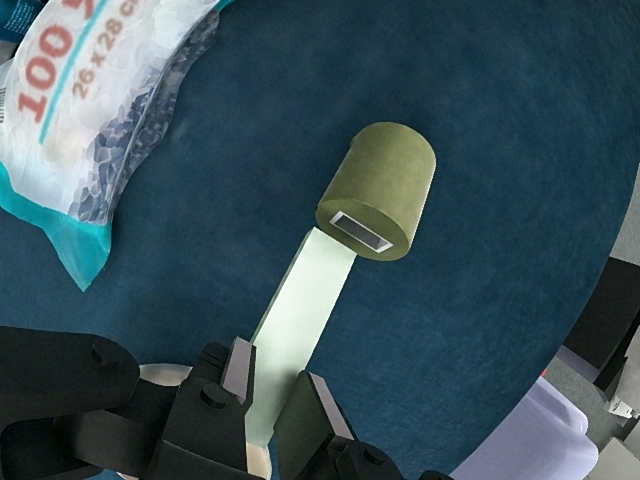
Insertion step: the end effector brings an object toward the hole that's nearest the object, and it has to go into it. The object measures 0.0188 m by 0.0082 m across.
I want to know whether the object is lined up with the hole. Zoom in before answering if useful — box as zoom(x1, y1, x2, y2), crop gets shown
zoom(210, 100, 530, 420)
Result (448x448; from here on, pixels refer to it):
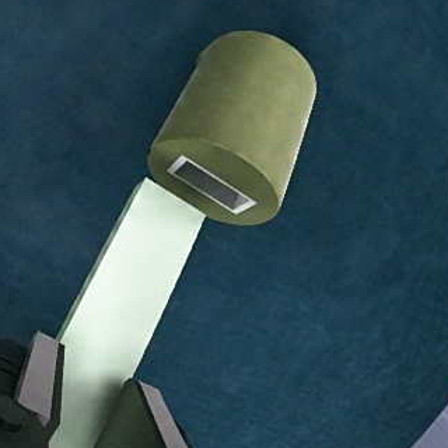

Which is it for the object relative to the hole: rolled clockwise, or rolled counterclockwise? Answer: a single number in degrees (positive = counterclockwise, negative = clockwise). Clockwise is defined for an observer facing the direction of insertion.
-3

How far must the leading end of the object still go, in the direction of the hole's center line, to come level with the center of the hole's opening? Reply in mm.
9 mm

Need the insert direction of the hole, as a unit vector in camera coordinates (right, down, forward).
[0.42, -0.81, 0.41]

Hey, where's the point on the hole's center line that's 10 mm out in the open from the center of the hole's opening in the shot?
(197, 216)

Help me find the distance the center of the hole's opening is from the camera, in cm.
11.6 cm

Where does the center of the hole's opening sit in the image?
(211, 186)

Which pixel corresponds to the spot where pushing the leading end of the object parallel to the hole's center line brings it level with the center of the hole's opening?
(183, 174)

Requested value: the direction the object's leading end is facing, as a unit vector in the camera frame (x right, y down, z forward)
[0.41, -0.81, 0.42]

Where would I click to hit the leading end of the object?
(170, 200)
